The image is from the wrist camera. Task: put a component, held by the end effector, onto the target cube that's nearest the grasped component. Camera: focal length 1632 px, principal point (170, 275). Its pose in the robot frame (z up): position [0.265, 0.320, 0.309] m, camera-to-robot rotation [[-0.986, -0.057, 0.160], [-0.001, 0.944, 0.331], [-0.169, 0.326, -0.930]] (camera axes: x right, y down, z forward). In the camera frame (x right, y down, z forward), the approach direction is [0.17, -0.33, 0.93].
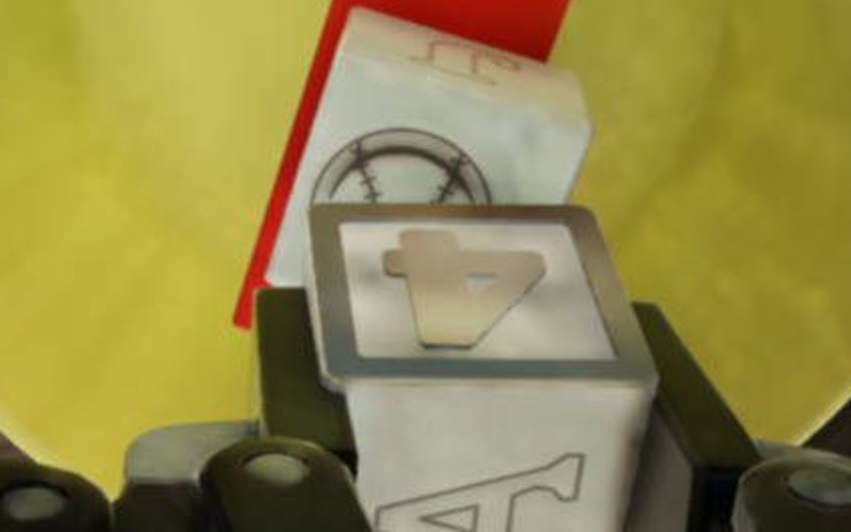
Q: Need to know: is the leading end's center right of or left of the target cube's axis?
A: Right

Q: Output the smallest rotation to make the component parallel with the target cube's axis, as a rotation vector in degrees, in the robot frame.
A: [13, 9, 0]

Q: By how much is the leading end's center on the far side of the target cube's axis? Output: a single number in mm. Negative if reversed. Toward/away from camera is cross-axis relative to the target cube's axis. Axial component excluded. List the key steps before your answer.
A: Leading end at (436, 323), target cube at (423, 210)
Gap along the axis ≈ 16.6 mm
Pushed straight on, it lands at (438, 273)
Its miss has a component of 61.5 px farther from the camera
Scale that way ≈ 8.22 px/mm
Offset = 61.5 / 8.22 = 7.5 mm
=> +7.5

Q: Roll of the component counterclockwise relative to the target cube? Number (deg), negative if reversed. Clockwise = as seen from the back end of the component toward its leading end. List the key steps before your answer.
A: Across its leading end, its midline runs from (299, 323) to (573, 324)
Matched to the target cube, that would run from (304, 295) to (564, 351)
So it's rolled about 14° counterclockwise
=> +14

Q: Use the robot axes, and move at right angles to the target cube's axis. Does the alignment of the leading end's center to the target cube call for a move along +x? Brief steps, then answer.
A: Move right ≈ -2.3 mm, along [-1.00, 0.01, 0.00]
Move farther from the camera ≈ -7.5 mm, along [0.01, 1.00, 0.00]
x: -2.3 × -1.0 + -7.5 × 0.01 = 2.2 mm
=> Yes

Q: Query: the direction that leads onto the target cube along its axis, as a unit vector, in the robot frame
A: [0.00, 0.00, -1.00]

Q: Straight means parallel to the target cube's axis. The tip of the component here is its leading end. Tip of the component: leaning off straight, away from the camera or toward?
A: Toward

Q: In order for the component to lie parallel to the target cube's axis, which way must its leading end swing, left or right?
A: Right

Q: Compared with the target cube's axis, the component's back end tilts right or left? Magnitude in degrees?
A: Right, 9°

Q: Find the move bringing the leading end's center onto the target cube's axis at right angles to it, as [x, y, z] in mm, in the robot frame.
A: [2.2, -7.5, 0.0]

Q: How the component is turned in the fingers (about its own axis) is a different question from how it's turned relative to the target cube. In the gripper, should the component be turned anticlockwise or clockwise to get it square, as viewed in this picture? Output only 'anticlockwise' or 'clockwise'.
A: clockwise

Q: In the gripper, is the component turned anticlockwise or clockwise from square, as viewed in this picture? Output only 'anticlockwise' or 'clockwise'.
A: anticlockwise

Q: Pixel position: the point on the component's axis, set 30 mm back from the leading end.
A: (478, 507)

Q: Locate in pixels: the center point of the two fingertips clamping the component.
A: (441, 383)

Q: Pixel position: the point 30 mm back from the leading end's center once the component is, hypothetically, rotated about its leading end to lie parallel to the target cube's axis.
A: (430, 441)
